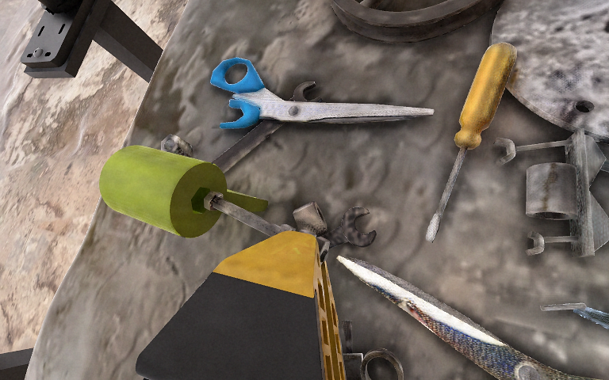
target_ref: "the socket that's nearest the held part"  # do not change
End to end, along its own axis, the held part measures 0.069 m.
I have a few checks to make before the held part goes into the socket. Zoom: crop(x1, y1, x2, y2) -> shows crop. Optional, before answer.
crop(160, 150, 290, 280)
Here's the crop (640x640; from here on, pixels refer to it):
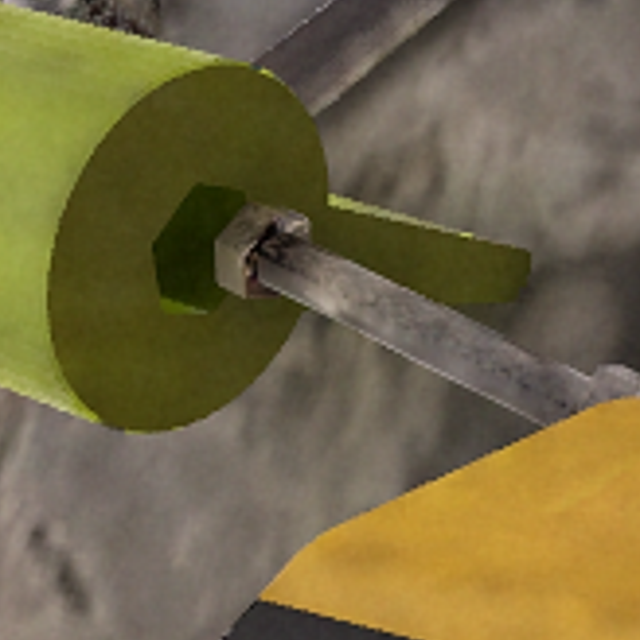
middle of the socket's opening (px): [204, 249]
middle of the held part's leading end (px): [250, 244]
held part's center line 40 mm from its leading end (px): [554, 395]
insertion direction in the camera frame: [-0.90, -0.23, 0.38]
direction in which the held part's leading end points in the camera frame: [-0.86, -0.35, 0.38]
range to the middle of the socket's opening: 15.9 cm
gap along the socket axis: 2.7 mm
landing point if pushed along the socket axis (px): [231, 238]

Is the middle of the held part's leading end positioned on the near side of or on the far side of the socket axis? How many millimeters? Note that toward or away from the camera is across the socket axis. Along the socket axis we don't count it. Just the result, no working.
far side, 3.3 mm

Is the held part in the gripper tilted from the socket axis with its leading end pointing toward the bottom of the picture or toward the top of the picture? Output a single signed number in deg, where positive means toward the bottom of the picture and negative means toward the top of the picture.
-7.6

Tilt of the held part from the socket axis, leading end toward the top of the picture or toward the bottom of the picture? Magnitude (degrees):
up, 7.6°
